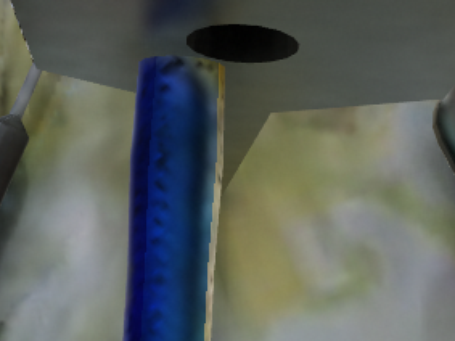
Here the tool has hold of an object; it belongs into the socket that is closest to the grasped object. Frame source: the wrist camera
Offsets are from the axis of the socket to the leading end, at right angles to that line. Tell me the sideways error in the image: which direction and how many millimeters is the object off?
Left, 5 mm
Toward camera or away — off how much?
3 mm away from the camera.
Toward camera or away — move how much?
3 mm toward the camera.
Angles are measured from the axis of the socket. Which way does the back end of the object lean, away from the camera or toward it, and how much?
Away from the camera, 5 degrees.
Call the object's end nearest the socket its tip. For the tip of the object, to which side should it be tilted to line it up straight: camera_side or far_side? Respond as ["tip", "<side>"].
["tip", "far_side"]
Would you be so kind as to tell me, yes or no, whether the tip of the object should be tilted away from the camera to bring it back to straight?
Yes
